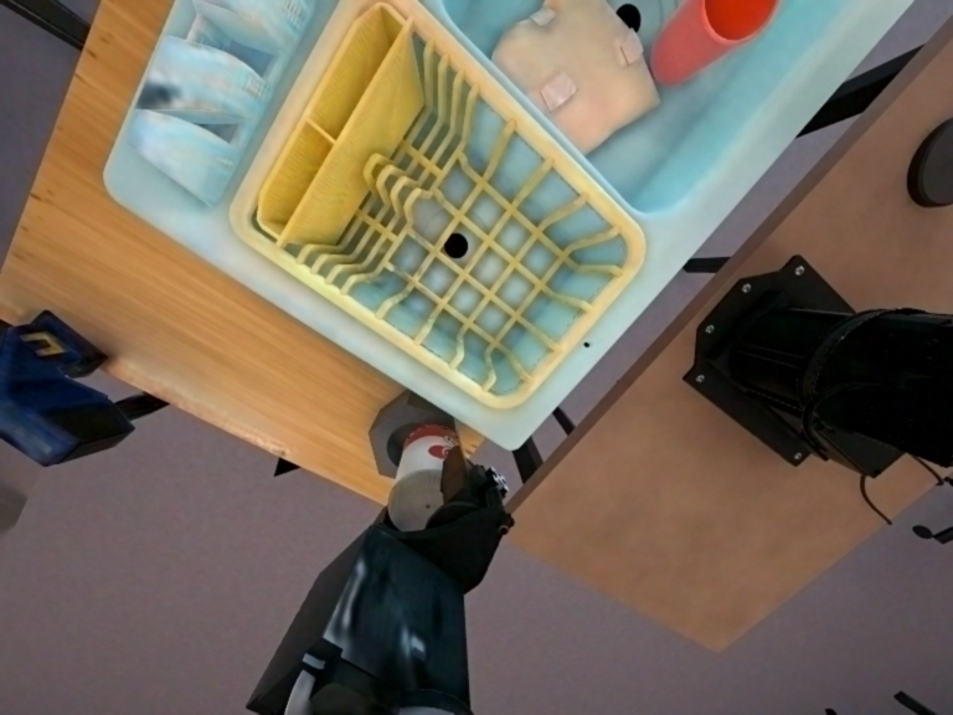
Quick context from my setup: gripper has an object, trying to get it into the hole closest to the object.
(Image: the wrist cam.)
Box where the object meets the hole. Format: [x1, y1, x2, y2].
[340, 410, 500, 570]
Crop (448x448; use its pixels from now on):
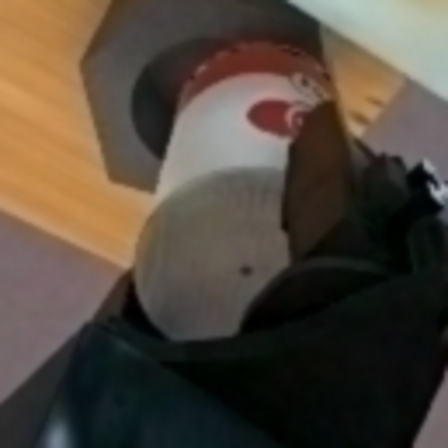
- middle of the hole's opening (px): (212, 108)
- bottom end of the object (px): (260, 118)
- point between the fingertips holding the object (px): (252, 226)
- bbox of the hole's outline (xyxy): [130, 37, 292, 175]
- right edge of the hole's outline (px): (292, 116)
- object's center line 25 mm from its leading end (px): (255, 173)
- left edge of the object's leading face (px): (176, 109)
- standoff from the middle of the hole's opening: 16 mm
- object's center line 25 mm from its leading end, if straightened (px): (254, 179)
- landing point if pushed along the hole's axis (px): (263, 86)

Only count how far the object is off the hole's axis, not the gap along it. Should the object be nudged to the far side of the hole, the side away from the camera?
Yes

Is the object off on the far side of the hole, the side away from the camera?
No

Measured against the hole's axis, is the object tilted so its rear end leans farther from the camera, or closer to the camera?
closer

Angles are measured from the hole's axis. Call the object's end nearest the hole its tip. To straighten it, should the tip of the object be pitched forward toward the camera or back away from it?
The tip should be pitched forward toward the camera.
